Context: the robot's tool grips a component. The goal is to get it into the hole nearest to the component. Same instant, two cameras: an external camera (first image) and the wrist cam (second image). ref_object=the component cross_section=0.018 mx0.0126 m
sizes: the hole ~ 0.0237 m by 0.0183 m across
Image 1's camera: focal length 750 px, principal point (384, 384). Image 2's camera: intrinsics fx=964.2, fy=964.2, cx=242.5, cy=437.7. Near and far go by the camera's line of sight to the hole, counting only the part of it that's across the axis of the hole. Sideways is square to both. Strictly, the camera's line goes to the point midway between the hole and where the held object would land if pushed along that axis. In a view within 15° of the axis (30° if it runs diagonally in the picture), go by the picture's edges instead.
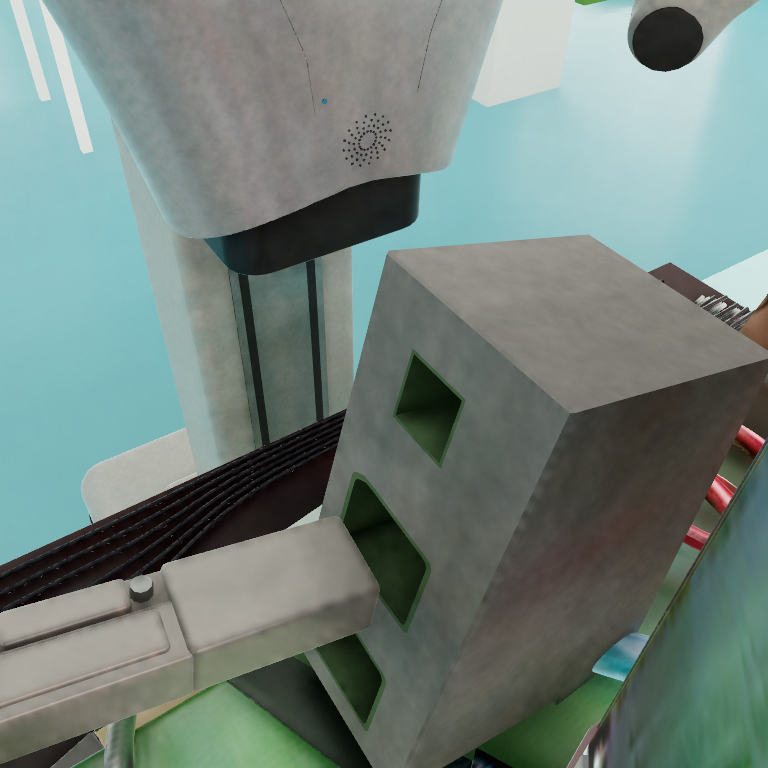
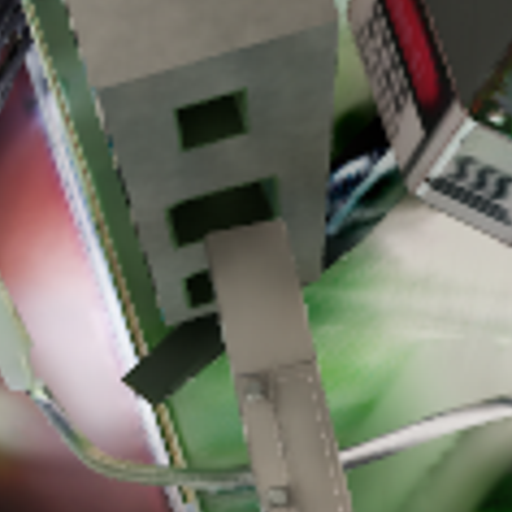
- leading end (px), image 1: (356, 569)
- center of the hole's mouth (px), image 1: (380, 548)
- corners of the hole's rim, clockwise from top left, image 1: (357, 471), (429, 561), (403, 627), (338, 537)
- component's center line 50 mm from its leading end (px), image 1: (60, 664)
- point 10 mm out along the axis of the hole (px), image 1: (335, 564)
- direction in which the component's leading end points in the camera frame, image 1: [0.87, -0.18, 0.45]
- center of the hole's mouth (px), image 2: (223, 212)
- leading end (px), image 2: (244, 235)
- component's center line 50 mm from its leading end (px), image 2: (292, 452)
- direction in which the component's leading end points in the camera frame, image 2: [-0.20, -0.96, 0.21]
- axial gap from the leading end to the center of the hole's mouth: 7.1 mm
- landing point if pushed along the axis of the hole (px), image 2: (234, 208)
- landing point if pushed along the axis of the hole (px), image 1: (387, 557)
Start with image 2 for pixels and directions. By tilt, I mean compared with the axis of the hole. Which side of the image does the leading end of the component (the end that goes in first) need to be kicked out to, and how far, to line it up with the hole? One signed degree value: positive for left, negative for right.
6°
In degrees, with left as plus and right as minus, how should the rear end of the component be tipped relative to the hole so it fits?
-6°
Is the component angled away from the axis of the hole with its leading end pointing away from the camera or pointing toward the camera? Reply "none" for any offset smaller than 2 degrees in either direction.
toward
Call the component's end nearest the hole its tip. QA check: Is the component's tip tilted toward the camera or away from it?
The tip is tilted 4° toward the camera.
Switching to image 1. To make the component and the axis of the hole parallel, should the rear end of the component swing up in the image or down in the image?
down
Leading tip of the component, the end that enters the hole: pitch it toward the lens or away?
Away
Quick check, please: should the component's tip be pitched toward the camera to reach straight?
No
